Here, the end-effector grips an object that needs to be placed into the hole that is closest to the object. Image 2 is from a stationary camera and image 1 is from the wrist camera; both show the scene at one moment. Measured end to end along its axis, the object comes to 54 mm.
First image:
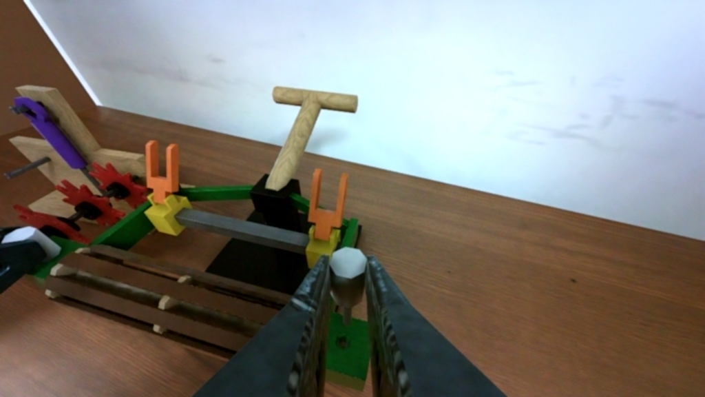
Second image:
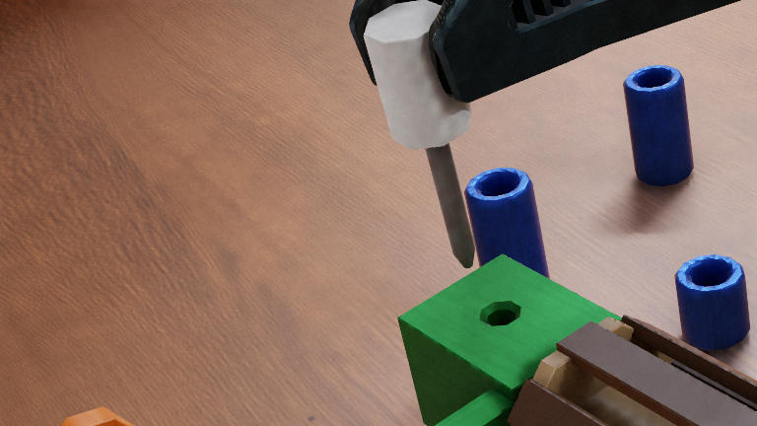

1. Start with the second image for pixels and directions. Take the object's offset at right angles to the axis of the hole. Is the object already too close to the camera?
Yes

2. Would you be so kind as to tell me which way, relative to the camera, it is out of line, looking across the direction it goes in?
Toward the camera

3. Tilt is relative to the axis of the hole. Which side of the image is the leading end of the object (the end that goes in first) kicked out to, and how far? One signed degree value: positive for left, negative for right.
-2°

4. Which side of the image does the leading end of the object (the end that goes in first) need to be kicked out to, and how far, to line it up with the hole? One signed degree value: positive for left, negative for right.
2°

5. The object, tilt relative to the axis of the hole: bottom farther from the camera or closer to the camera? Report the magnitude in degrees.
Farther, 3 deg

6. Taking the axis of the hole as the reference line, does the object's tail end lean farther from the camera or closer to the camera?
Closer

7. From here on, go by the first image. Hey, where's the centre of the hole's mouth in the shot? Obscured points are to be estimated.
[342, 341]

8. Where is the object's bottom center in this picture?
[347, 324]

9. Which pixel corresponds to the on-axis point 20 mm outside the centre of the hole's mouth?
[343, 327]

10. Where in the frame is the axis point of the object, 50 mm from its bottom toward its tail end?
[348, 267]

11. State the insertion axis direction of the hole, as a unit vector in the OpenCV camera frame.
[-0.03, 0.75, 0.66]

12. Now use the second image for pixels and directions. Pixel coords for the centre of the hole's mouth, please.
[500, 313]

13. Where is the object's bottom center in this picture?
[468, 266]

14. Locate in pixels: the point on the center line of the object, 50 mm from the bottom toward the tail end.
[409, 40]

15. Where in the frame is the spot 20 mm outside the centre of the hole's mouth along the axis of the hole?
[483, 229]

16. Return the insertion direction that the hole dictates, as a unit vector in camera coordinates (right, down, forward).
[0.20, 0.83, 0.51]

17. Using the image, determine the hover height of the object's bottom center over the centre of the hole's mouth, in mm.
13 mm

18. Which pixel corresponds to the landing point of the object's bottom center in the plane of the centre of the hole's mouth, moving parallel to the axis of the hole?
[480, 321]

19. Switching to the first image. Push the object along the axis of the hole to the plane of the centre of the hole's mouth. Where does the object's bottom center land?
[346, 334]
